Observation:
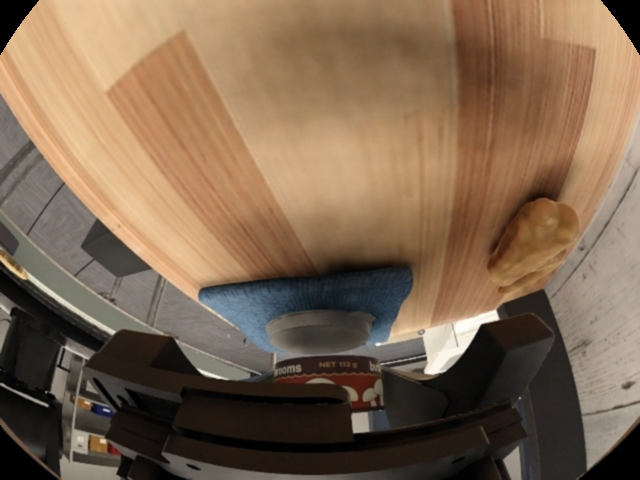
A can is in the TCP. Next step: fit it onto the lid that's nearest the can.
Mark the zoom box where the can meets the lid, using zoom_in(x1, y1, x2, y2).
zoom_in(210, 250, 420, 460)
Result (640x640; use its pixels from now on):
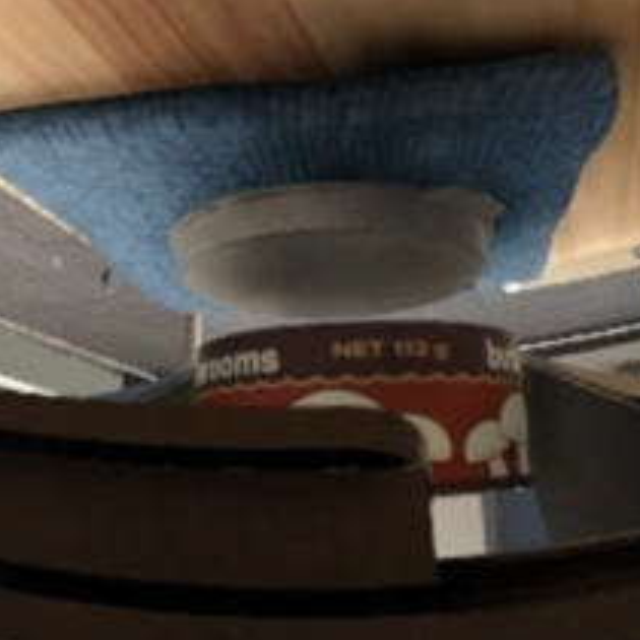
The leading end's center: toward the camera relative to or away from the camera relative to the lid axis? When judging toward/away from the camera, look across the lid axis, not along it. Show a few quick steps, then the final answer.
Leading end at [358, 357], lid at [332, 284]
Gap along the axis ≈ 14.3 mm
Pushed straight on, it lands at [354, 292]
Its miss has a component of 9.6 px away from the camera
Scale that way ≈ 1.32 px/mm
Offset = 9.6 / 1.32 = 7.3 mm
Answer: away
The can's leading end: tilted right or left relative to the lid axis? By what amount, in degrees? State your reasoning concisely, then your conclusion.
Leading end at [358, 357]
10 mm back along its center line: [359, 404]
If it were straight, that would be at [360, 404]
The difference has a component of 0.6 px left
At about 5.01 px/mm, that's 0.6 / 5.01 = 0.1 mm
Its back end leans asin(0.1 / 10) = 1° that way, so its leading end points right
Answer: right, 1°
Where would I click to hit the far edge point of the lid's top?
[336, 320]
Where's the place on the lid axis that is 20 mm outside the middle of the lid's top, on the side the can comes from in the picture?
[336, 379]
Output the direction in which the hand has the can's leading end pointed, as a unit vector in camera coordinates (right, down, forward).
[-0.02, -0.77, 0.64]
